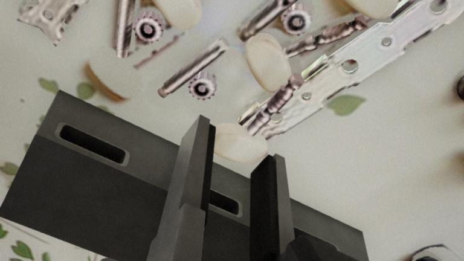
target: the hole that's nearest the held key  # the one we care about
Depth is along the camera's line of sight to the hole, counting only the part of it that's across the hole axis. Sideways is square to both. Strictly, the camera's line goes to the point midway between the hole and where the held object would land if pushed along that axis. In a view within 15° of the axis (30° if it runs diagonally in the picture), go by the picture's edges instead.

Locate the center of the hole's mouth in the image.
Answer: (211, 197)
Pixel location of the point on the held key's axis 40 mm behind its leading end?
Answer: (294, 81)
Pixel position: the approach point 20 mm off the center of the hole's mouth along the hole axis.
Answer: (238, 165)
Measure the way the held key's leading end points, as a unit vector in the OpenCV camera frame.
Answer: [-0.56, 0.64, 0.53]
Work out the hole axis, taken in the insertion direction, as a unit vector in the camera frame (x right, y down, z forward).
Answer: [-0.52, 0.67, 0.53]
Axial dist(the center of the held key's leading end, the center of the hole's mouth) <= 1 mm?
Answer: no
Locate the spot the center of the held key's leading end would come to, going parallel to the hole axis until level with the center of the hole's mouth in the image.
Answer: (198, 192)
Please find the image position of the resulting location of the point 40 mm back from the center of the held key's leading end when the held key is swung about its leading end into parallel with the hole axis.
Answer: (290, 77)
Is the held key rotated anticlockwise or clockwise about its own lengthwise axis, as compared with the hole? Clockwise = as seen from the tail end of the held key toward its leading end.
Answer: anticlockwise
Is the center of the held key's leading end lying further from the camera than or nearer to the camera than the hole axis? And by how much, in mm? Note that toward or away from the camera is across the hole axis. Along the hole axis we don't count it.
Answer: nearer, 3 mm
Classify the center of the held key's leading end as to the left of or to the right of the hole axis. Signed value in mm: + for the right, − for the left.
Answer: -5
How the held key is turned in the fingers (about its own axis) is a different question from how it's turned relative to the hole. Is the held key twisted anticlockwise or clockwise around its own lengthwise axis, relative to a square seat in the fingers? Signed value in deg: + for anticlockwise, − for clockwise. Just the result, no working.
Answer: 13
